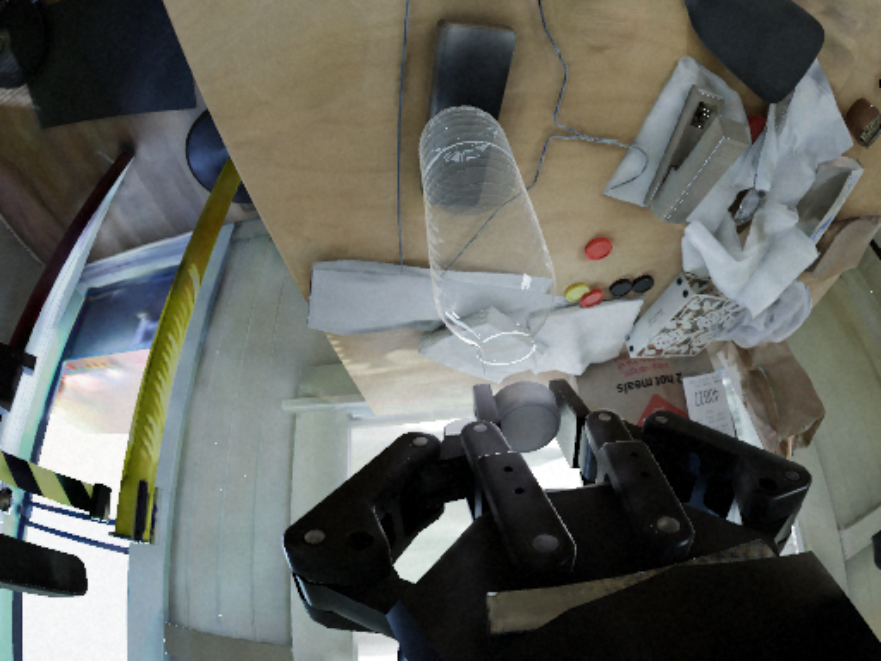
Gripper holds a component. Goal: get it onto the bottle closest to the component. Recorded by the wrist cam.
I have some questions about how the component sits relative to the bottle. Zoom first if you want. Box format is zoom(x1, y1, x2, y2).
zoom(450, 270, 640, 460)
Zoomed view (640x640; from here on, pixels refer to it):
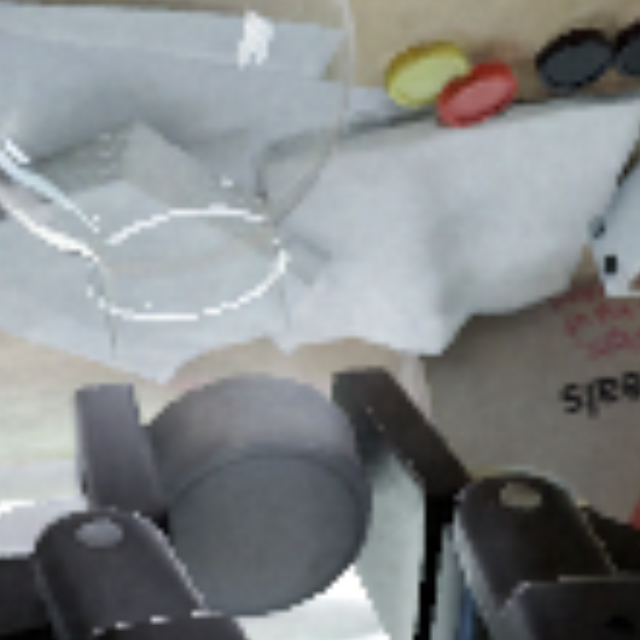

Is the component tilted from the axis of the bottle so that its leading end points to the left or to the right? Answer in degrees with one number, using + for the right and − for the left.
-3

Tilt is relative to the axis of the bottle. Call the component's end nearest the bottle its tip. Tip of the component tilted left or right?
Left

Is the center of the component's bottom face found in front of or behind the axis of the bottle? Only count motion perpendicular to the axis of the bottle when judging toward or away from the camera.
in front

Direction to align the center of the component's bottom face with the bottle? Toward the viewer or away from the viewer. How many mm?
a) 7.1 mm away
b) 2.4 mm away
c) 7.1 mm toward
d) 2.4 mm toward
a

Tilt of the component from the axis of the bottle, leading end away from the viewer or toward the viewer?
away

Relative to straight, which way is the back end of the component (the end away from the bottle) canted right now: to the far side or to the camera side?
Camera side

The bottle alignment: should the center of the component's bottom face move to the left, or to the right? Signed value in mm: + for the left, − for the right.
1.8

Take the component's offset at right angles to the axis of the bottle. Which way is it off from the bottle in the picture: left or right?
Right

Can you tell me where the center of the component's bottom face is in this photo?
(240, 472)

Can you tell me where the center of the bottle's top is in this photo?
(189, 274)

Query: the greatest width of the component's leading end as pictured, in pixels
238 px

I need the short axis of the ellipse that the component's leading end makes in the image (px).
183 px

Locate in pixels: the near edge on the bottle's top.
(178, 221)

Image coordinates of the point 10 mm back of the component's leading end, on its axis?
(255, 525)

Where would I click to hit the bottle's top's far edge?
(199, 321)

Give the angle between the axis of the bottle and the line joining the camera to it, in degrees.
61 deg

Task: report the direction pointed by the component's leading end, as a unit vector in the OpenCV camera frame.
[-0.01, -0.45, 0.89]

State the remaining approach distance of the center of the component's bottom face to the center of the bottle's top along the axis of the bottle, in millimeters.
31.7 mm

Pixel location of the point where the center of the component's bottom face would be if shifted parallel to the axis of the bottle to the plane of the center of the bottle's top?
(197, 245)

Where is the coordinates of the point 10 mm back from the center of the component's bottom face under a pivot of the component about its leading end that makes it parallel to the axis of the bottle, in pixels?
(254, 551)

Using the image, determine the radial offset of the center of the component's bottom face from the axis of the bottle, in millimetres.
7.3 mm
